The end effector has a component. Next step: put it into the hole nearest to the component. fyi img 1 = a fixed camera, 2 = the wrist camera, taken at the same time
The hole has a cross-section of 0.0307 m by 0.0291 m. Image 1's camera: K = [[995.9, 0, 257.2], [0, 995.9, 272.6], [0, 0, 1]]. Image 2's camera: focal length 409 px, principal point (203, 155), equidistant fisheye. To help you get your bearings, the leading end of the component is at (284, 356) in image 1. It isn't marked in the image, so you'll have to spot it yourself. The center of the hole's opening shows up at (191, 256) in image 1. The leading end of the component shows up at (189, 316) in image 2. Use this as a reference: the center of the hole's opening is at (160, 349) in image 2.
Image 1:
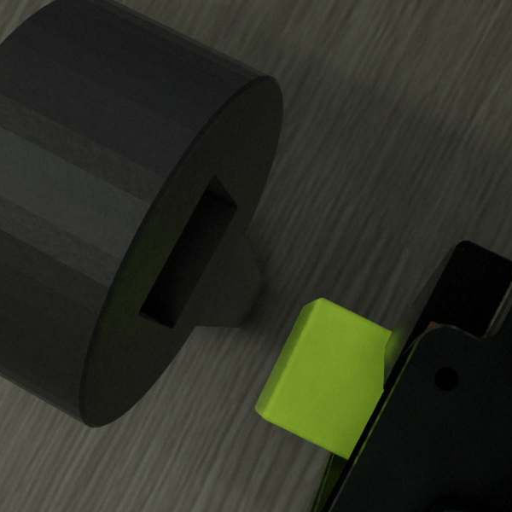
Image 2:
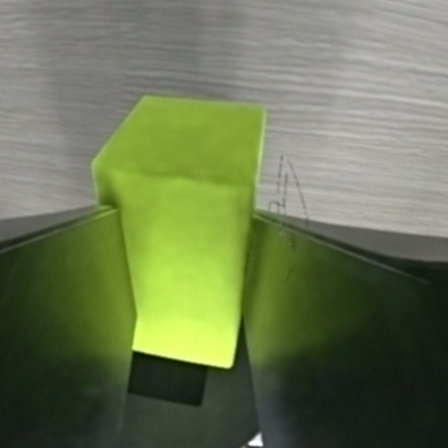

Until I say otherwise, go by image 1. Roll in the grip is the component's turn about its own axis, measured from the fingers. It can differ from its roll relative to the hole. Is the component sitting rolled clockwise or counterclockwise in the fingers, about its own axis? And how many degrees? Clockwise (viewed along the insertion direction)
clockwise, 12°

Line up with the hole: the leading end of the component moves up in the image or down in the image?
up

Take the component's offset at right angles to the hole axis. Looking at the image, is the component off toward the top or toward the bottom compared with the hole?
It's off toward the bottom of the image.

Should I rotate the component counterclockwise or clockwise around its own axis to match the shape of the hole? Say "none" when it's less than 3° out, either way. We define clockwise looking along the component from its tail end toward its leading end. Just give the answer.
none

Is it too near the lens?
No

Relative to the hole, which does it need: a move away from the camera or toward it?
toward

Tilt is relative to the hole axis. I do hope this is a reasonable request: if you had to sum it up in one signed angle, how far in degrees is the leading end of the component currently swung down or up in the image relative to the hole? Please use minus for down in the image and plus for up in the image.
-2°

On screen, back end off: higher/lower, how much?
Higher, 2°

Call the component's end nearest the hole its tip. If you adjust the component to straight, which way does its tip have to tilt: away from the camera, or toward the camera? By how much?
Away from the camera, 11 degrees
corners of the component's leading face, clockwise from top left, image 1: (304, 303), (319, 295), (260, 417), (252, 410)
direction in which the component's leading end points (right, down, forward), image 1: [-0.90, -0.44, -0.02]
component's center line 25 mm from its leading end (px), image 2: (189, 243)
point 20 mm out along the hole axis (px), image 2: (155, 323)
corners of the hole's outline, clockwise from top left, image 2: (126, 297), (217, 312), (201, 406), (99, 386)
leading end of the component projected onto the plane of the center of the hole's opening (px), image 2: (190, 350)
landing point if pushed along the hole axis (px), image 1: (172, 296)

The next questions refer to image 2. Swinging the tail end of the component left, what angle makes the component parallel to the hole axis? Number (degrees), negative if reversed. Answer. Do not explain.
+1
